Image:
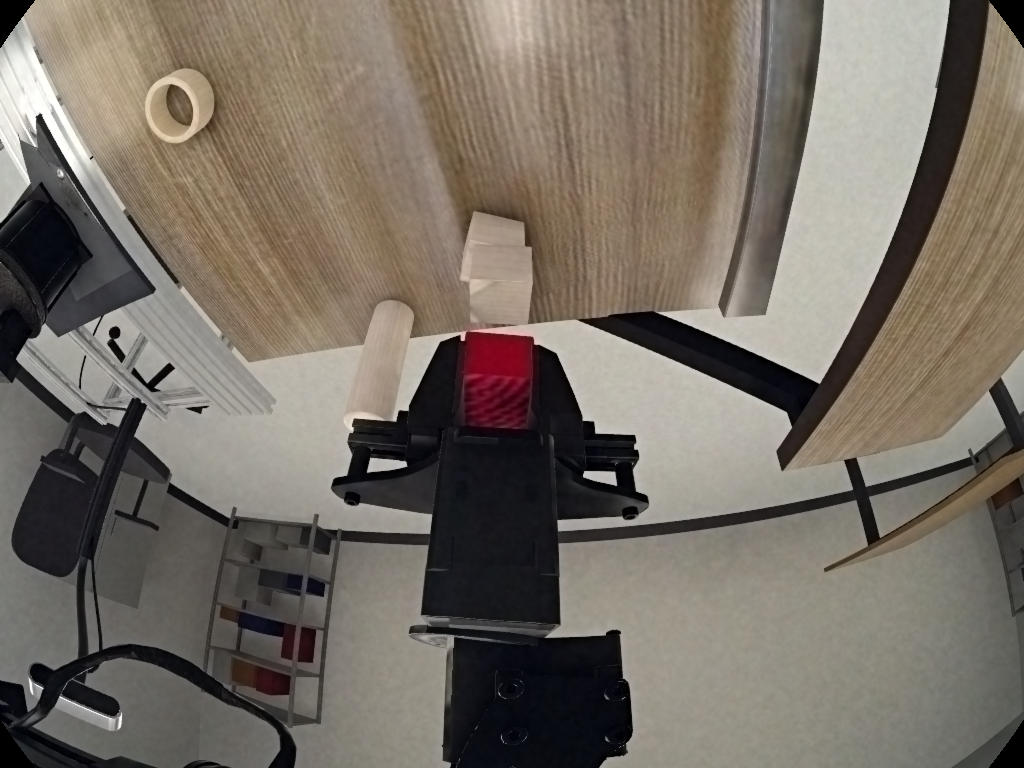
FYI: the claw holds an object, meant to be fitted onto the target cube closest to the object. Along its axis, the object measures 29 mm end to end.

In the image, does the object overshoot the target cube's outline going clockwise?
Yes.
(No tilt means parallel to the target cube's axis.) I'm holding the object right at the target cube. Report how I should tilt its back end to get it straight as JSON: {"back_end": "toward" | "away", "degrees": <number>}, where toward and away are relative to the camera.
{"back_end": "away", "degrees": 18}
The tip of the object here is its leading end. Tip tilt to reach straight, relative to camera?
18° toward the camera.
